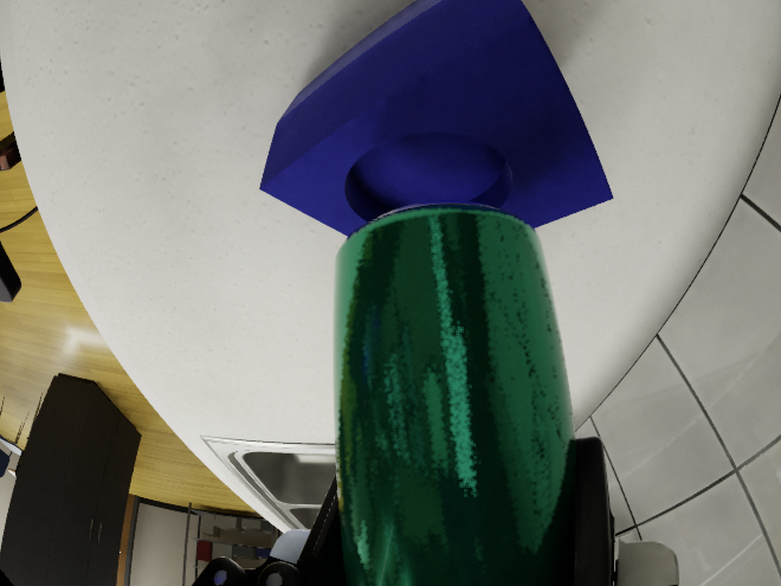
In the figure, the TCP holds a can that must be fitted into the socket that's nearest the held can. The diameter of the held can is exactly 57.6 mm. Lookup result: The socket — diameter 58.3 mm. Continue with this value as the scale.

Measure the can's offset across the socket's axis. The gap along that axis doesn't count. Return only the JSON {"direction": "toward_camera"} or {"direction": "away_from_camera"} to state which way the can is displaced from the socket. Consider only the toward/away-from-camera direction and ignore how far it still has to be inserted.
{"direction": "toward_camera"}
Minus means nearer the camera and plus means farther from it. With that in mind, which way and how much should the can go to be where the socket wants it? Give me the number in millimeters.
+10.6 mm
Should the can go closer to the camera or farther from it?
Farther
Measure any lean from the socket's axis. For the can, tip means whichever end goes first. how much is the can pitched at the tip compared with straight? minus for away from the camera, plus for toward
+2°
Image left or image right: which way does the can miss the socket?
Image right
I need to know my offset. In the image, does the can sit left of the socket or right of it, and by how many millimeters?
Right of it, 1.3 mm
